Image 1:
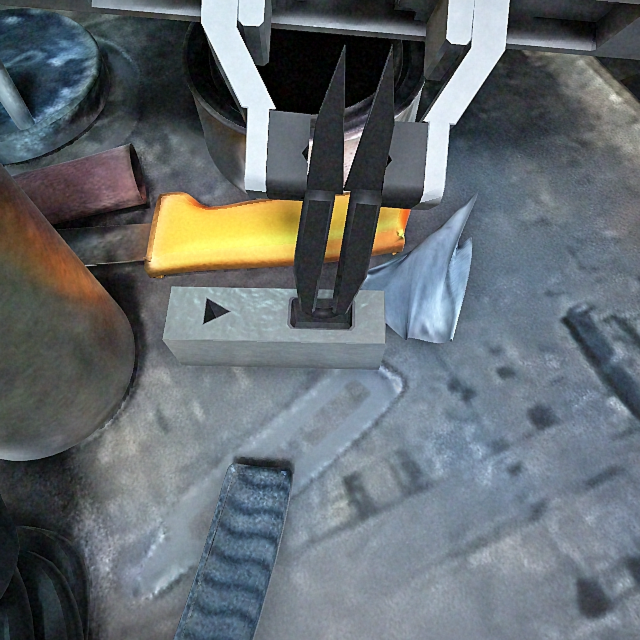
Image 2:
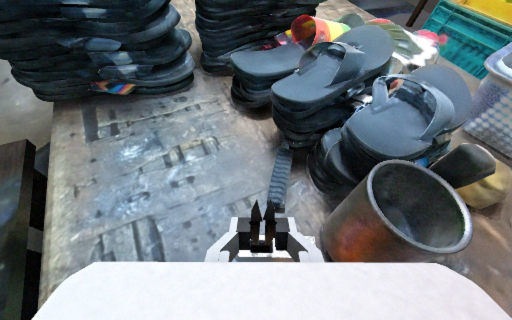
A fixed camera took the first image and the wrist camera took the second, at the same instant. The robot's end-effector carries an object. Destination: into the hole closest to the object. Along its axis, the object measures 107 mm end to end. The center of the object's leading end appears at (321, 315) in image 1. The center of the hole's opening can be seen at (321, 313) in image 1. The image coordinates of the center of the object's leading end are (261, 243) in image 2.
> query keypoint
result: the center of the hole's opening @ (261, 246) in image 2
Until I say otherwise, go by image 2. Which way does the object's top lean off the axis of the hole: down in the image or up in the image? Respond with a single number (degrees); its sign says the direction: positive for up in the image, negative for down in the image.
0
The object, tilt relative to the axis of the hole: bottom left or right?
right
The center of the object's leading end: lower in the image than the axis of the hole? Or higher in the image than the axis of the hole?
higher
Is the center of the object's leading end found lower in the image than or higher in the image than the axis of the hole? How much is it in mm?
higher, 2.3 mm
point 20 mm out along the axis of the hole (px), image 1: (320, 287)
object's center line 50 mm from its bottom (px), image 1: (335, 236)
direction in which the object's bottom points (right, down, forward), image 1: [-0.07, 0.42, 0.90]
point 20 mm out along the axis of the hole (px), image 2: (263, 241)
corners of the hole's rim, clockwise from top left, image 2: (250, 240), (272, 240), (272, 252), (250, 252)
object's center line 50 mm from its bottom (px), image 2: (262, 228)
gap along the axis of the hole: 2.9 mm
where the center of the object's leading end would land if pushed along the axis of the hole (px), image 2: (261, 244)
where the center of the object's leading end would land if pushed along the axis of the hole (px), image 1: (321, 319)
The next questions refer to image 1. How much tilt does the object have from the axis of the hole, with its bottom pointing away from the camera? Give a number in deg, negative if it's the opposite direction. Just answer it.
0
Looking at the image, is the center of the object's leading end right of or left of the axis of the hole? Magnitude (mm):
right, 0.1 mm
